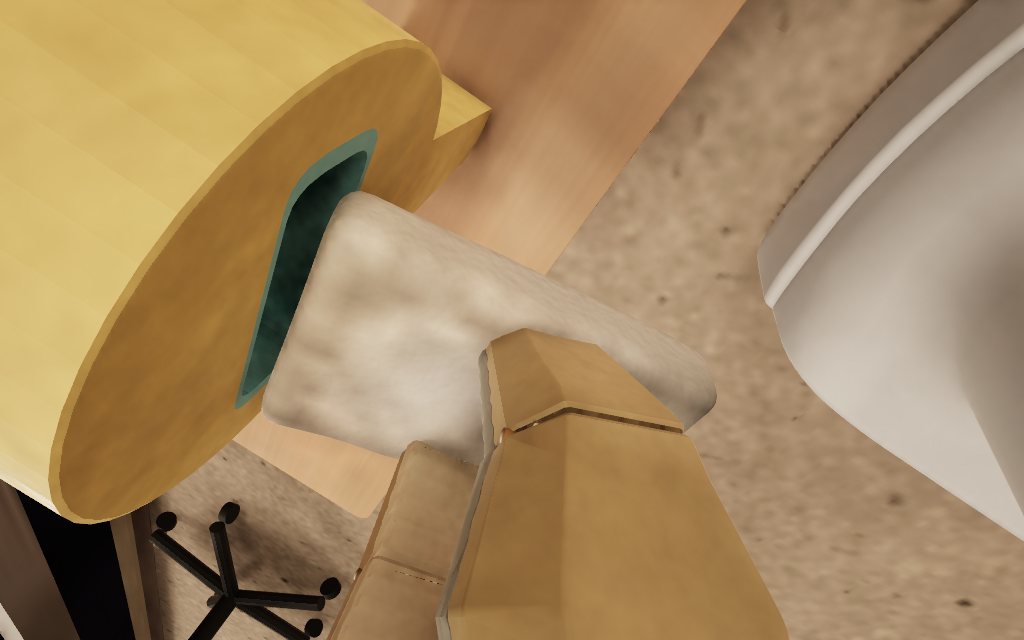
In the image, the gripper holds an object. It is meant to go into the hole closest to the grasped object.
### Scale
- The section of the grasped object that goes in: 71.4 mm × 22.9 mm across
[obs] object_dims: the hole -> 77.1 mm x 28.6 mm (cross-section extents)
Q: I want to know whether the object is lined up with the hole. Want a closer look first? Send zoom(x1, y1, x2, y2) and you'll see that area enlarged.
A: zoom(130, 30, 670, 570)
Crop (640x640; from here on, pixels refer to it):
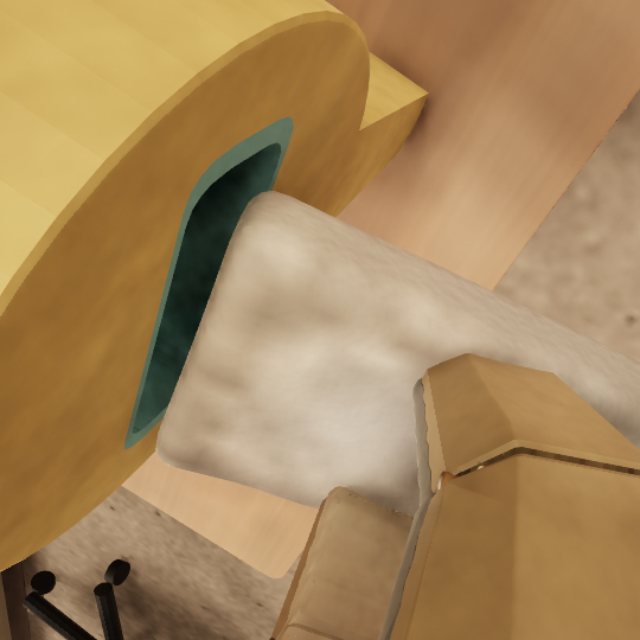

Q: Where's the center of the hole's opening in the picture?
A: (199, 305)

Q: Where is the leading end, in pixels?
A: (195, 333)

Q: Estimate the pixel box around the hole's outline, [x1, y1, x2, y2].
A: [126, 132, 290, 446]

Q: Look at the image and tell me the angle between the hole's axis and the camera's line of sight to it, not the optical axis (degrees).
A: 74 degrees

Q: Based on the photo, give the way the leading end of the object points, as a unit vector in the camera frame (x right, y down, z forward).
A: [-0.88, -0.36, -0.32]

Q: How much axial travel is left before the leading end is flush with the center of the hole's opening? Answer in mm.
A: 2.8 mm

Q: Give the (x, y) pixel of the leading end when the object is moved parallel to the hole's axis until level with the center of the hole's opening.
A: (184, 325)

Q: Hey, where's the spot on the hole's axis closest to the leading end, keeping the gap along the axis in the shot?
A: (211, 312)

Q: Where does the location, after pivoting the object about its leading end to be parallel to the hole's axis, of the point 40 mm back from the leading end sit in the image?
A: (357, 438)

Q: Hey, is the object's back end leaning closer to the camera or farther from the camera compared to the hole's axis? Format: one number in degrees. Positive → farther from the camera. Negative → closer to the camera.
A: 13

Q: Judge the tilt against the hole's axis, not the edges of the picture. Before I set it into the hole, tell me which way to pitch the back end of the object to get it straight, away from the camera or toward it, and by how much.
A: Toward the camera by 13°

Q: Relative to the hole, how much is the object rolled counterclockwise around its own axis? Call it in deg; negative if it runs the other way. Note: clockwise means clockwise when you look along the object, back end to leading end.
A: -4

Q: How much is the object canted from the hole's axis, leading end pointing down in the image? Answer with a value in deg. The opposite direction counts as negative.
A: 14
